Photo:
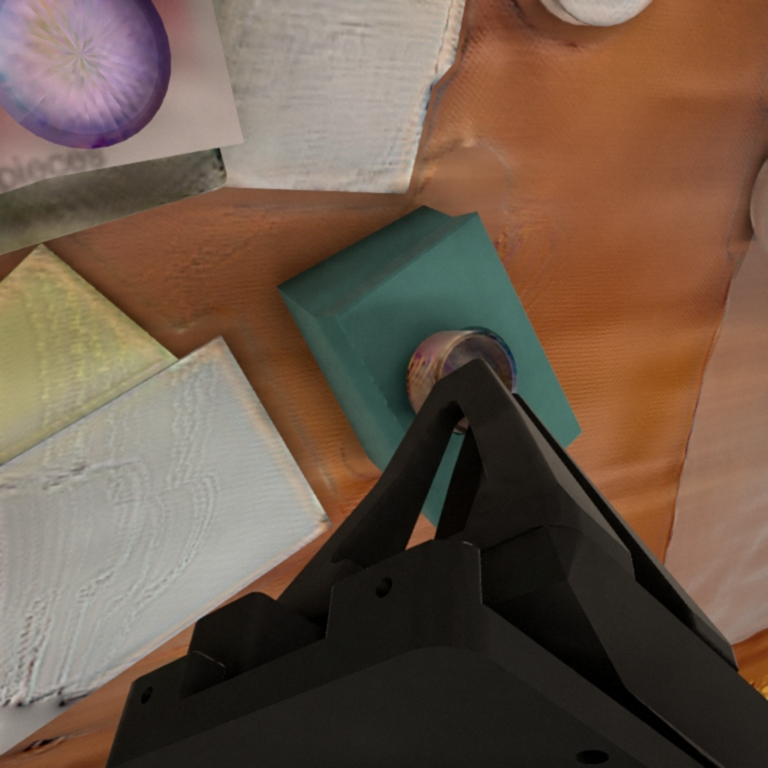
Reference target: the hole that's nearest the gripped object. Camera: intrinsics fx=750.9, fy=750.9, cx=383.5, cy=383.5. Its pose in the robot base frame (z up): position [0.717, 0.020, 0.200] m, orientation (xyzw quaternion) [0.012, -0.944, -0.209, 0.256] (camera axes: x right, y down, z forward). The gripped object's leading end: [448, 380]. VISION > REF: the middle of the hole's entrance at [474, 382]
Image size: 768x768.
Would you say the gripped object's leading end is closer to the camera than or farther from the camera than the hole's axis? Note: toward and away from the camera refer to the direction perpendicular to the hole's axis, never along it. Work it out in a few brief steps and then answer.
Leading end at [448, 380], hole at [474, 382]
Gap along the axis ≈ 5.5 mm
Pushed straight in, it lands at [436, 379]
Its miss has a component of 38.8 px closer to the camera
Scale that way ≈ 2.85 px/mm
Offset = 38.8 / 2.85 = 13.6 mm
Answer: closer
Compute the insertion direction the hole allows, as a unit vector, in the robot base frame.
[0.04, 0.35, -0.94]
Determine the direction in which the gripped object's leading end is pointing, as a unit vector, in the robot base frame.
[0.04, 0.35, -0.94]
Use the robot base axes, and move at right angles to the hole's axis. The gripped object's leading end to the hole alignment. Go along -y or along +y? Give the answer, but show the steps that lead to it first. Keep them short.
Move down in the image ≈ -0.1 mm, along [0.15, 0.92, 0.35]
Move farther from the camera ≈ 13.6 mm, along [-0.99, 0.15, 0.02]
y: -0.1 × 0.92 + 13.6 × 0.15 = 1.9 mm
Answer: +y
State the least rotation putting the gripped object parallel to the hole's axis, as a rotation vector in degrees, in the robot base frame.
[0, 0, 0]
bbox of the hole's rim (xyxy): [428, 326, 517, 438]
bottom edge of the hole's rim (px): [470, 438]
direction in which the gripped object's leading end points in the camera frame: [-0.53, -0.05, 0.85]
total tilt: 0°
